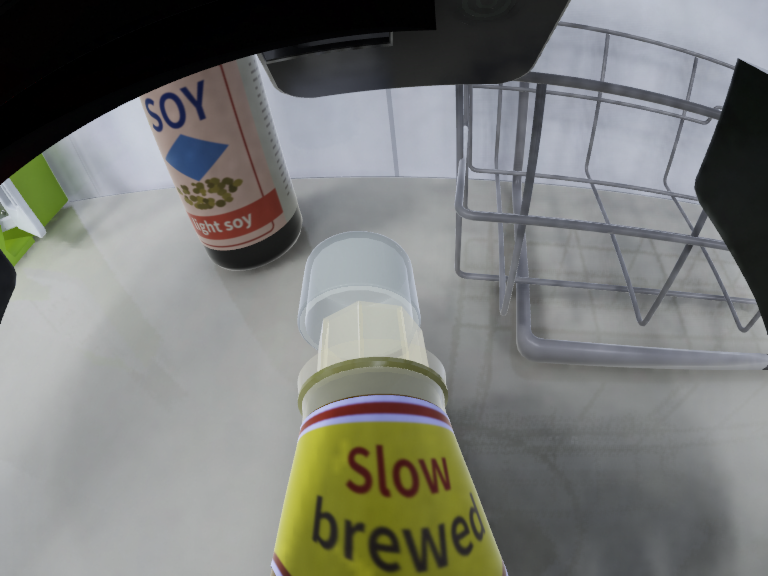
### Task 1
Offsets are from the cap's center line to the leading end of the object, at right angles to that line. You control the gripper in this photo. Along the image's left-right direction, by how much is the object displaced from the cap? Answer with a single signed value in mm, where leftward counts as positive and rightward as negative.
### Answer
-2.6 mm

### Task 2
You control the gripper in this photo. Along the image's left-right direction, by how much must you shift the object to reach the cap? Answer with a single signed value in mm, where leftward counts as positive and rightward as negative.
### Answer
+2.6 mm

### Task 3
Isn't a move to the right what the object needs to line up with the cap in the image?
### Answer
No

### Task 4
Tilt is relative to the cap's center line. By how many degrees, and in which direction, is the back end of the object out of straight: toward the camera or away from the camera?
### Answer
6°, toward the camera

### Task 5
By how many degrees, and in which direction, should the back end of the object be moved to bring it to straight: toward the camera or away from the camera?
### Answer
6°, away from the camera

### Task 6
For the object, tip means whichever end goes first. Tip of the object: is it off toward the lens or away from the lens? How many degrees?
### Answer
Away from the lens, 6°
